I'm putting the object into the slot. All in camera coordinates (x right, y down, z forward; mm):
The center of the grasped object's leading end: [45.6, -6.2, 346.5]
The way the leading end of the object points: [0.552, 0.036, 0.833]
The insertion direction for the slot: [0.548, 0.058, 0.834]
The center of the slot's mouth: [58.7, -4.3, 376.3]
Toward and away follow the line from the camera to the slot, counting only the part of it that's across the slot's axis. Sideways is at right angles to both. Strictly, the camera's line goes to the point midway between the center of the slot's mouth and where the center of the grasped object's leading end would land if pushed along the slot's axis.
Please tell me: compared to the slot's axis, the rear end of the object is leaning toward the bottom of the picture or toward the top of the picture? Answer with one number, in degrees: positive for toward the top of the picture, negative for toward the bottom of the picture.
-1
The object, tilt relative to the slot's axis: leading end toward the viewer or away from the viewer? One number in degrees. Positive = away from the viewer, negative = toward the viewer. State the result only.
0
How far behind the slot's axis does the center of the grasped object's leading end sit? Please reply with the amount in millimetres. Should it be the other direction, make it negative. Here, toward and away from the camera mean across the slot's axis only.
-5.4
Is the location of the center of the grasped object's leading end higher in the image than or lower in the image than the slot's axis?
Higher
